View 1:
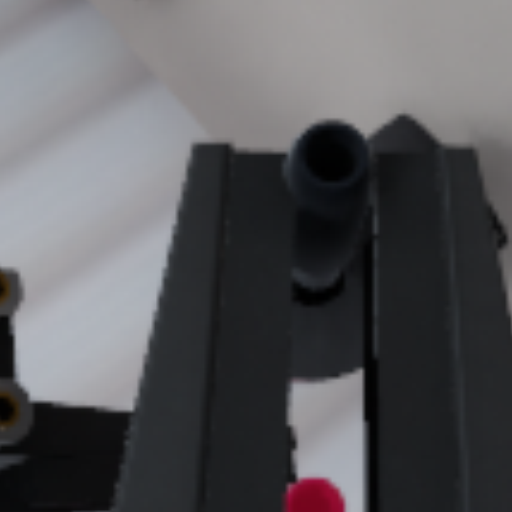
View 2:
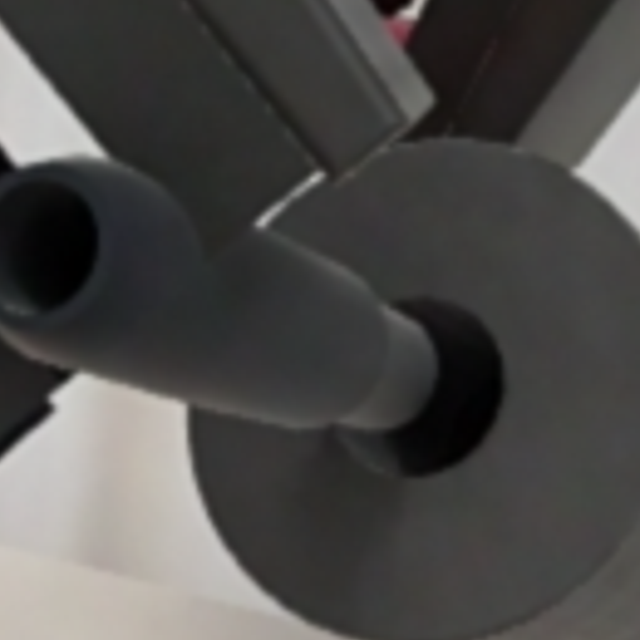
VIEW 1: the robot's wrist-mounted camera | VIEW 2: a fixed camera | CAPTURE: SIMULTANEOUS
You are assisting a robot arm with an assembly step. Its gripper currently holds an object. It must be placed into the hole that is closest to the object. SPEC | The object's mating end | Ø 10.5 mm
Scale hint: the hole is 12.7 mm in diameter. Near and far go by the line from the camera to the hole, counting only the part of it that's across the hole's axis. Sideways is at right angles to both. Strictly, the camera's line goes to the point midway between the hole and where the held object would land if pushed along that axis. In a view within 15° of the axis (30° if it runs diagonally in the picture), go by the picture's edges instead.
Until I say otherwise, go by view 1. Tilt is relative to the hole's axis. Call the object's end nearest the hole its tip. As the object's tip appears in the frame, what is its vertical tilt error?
Tip tilted down
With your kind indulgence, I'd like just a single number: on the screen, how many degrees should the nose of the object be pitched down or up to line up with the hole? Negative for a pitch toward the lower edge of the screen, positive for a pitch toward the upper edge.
+7°
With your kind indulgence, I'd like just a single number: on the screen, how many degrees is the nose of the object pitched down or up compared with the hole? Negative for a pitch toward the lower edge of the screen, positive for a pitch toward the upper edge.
-7°
